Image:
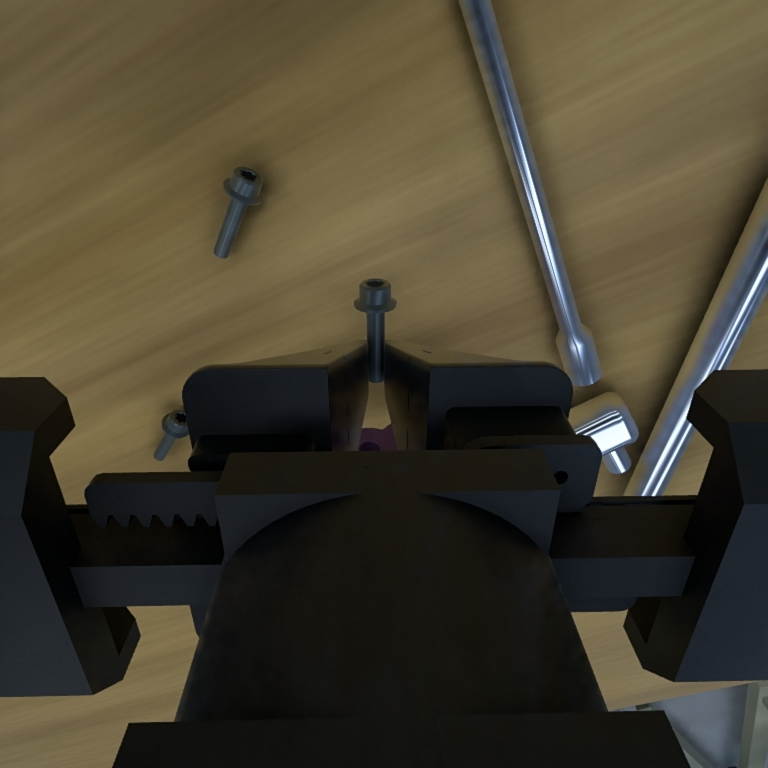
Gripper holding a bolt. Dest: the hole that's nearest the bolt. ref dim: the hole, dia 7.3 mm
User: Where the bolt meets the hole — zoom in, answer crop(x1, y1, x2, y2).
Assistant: crop(270, 220, 530, 480)
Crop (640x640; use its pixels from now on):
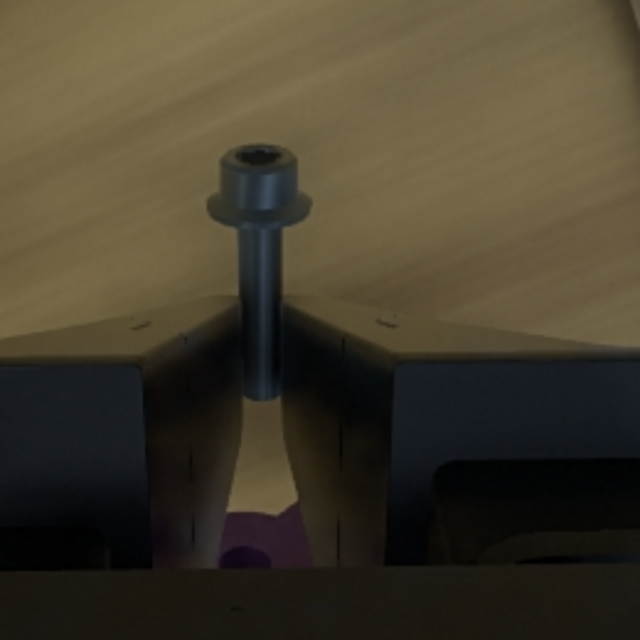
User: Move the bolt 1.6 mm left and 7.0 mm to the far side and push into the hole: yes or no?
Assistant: No. That move goes the wrong way. Swing the bolt's rear end 2° right and 6° to the near side, pivoting on its leading end. Shift the bolt 1.6 mm left and 7.0 mm to the near side. Then slide it straight in.
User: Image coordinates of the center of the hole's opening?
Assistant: (245, 564)
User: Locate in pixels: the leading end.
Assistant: (261, 391)
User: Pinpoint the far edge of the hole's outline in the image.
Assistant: (245, 546)
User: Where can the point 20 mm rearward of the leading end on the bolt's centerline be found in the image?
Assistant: (260, 254)
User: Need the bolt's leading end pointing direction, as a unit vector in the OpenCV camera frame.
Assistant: [0.01, 0.86, 0.51]
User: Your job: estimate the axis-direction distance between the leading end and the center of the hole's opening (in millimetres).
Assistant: 25.1
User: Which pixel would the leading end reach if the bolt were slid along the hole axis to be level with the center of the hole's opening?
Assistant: (257, 530)
